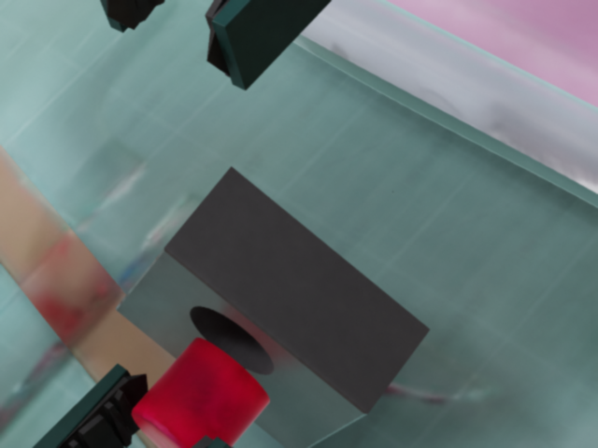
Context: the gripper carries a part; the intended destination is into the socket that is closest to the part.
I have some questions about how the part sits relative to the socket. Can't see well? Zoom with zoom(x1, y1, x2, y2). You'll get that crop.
zoom(150, 218, 380, 448)
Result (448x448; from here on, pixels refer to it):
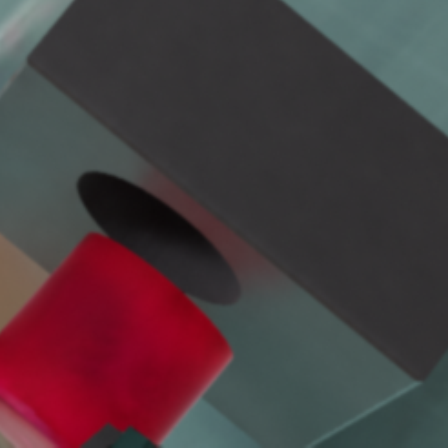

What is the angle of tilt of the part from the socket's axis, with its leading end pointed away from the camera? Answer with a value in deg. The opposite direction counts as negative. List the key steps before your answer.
If it were straight, the part would be seen about 73° from end-on
It's seen about 79° from end-on
Its back end leans 79 - 73 = 6° further from the camera, so its leading end points nearer to the camera
Final answer: -6

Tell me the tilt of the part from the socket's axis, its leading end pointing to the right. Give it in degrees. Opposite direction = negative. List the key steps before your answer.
Leading end at [159, 296]
20 mm back along its center line: [71, 397]
If it were straight, that would be at [79, 399]
The difference has a component of 7.6 px to the left
At about 6.83 px/mm, that's 7.6 / 6.83 = 1.1 mm
Its back end leans asin(1.1 / 20) = 3° that way, so its leading end points to the right
Final answer: +3

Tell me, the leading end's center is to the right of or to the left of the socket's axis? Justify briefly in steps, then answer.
Leading end at [159, 296], socket at [157, 238]
Gap along the axis ≈ 8.1 mm
Pushed straight in, it lands at [191, 255]
Its miss has a component of 36.7 px to the right
Scale that way ≈ 6.69 px/mm
Offset = 36.7 / 6.69 = 5.5 mm
Final answer: Right

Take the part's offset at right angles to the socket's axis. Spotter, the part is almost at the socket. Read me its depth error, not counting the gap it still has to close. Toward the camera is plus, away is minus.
+3.8 mm
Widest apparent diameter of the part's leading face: 192 px
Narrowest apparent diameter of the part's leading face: 37 px
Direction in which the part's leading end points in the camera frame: [0.64, -0.72, 0.27]
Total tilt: 7 degrees
